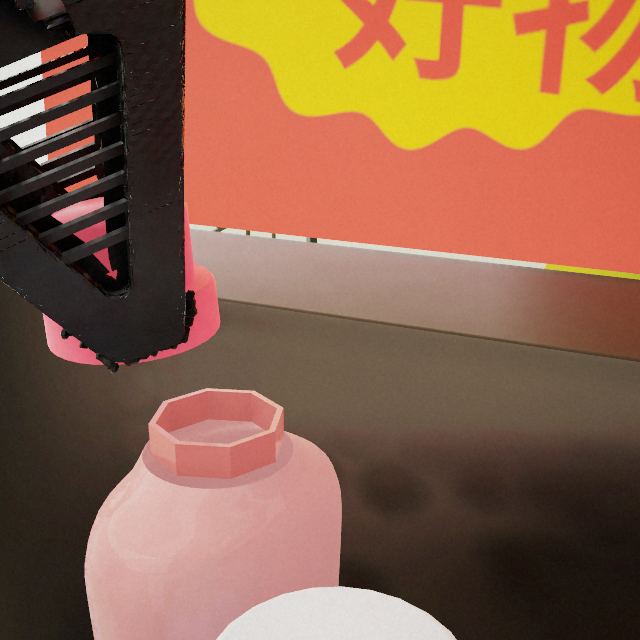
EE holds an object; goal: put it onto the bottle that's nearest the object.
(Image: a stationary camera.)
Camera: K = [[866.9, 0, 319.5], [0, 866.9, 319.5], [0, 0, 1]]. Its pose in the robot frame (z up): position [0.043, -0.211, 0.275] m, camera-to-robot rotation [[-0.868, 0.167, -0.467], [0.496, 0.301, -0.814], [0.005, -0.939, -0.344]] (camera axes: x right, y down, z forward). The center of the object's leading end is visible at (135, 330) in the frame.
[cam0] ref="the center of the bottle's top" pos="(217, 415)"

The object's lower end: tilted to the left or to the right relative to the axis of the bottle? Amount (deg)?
Right, 3 degrees

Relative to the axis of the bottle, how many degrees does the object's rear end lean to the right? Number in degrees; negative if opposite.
-3

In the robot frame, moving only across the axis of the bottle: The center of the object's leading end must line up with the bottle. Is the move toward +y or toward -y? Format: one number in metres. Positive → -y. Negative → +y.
-0.005

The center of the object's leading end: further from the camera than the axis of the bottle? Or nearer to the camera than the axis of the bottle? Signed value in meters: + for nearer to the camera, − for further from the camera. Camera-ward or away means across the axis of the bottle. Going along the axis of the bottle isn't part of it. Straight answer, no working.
0.000

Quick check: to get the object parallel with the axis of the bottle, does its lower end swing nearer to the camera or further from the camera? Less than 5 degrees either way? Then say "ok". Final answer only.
ok

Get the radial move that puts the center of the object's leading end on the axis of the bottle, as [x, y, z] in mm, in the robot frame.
[-15.9, 5.3, 0.0]

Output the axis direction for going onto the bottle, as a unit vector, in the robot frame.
[0.00, 0.00, -1.00]

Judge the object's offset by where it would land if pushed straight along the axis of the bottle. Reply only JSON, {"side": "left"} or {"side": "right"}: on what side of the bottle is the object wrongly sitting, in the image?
{"side": "left"}

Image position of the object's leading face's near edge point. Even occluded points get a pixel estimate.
(133, 363)

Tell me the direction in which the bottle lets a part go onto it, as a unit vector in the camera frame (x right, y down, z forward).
[0.00, 0.94, 0.34]

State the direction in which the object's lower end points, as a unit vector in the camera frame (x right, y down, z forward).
[0.05, 0.93, 0.36]

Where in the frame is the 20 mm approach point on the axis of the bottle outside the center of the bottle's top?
(214, 333)

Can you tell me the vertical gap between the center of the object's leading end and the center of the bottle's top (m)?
0.022 m

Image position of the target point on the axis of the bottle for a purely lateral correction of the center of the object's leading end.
(213, 325)

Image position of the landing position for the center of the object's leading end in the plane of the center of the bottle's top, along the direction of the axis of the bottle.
(142, 421)
